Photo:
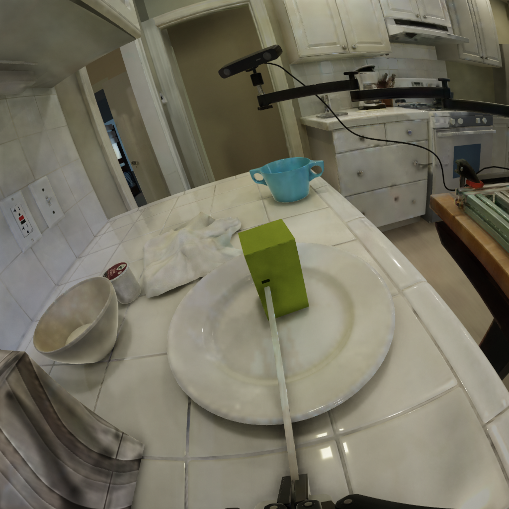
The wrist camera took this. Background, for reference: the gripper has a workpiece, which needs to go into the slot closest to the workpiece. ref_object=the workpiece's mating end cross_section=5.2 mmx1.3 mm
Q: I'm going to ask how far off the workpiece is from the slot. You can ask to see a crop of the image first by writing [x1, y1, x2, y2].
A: [230, 250, 330, 350]
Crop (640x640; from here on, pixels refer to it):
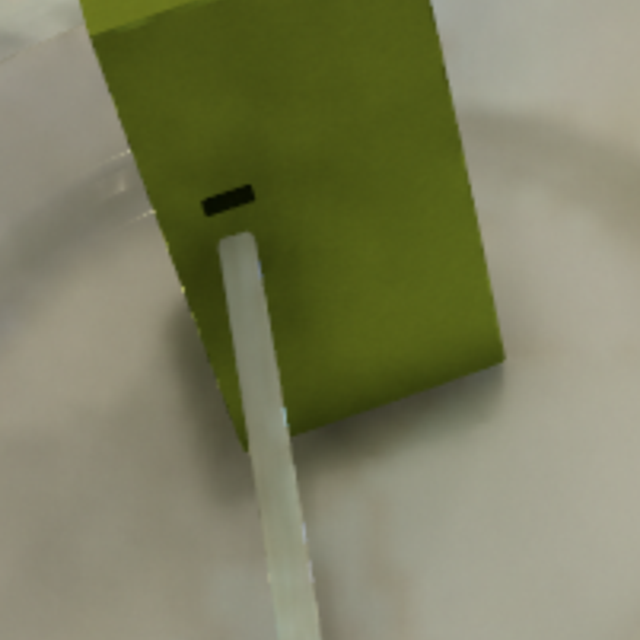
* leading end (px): [235, 237]
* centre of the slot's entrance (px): [228, 200]
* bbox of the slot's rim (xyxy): [200, 183, 256, 217]
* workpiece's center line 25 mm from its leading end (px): [261, 405]
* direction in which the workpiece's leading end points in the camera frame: [-0.09, -0.73, 0.68]
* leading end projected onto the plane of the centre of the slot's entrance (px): [229, 218]
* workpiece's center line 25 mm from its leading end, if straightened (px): [280, 367]
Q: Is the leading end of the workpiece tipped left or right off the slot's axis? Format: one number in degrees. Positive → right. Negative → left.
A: 9
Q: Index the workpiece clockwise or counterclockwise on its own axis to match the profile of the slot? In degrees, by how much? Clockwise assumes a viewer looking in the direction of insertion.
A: 6° clockwise
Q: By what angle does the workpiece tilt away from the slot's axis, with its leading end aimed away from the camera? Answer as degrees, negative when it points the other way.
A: -14
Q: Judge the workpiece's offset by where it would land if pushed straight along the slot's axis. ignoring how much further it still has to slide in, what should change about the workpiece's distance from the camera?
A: make it closer
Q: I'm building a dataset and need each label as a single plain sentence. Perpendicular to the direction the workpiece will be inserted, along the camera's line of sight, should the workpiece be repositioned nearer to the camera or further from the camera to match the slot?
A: It should be repositioned nearer to the camera.
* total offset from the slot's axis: 3.0 mm
